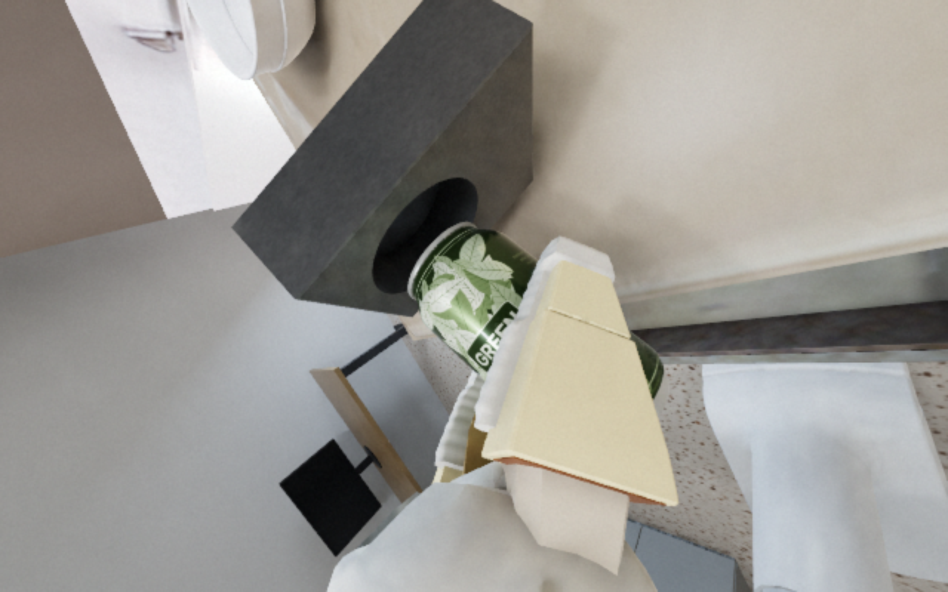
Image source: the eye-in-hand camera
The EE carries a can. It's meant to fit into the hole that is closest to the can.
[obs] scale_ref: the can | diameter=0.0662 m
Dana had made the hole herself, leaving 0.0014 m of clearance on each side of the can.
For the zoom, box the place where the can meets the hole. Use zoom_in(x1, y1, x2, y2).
zoom_in(270, 100, 540, 370)
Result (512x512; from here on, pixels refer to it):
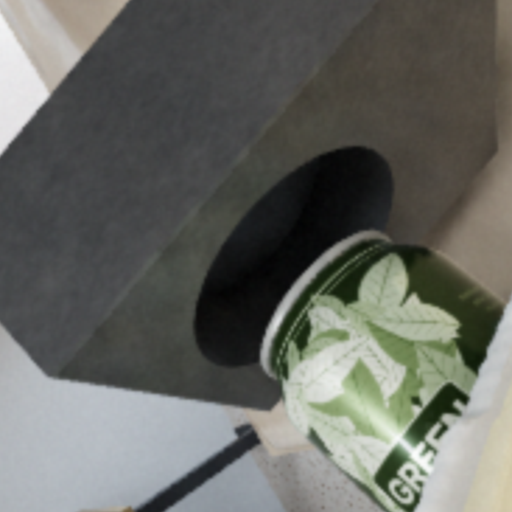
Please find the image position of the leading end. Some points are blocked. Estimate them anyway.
(327, 305)
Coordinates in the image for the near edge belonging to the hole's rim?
(246, 213)
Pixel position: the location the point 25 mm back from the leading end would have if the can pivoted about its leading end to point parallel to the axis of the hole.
(387, 358)
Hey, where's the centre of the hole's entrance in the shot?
(303, 267)
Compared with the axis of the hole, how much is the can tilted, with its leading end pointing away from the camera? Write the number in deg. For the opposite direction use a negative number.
0
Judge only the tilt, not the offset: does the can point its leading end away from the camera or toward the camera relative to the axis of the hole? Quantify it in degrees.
0 degrees
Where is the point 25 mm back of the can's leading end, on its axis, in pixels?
(388, 357)
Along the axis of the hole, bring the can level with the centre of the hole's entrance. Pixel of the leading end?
(321, 300)
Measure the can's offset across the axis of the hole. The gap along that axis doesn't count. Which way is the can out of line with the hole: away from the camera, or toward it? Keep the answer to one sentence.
It is out of line away from the camera.
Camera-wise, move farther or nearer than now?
Nearer
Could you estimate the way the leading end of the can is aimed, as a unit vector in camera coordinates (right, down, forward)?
[-0.74, -0.64, 0.23]
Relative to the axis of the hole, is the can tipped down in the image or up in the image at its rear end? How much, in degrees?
1 degree up
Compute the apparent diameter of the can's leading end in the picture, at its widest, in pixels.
181
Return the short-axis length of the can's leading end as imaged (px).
71
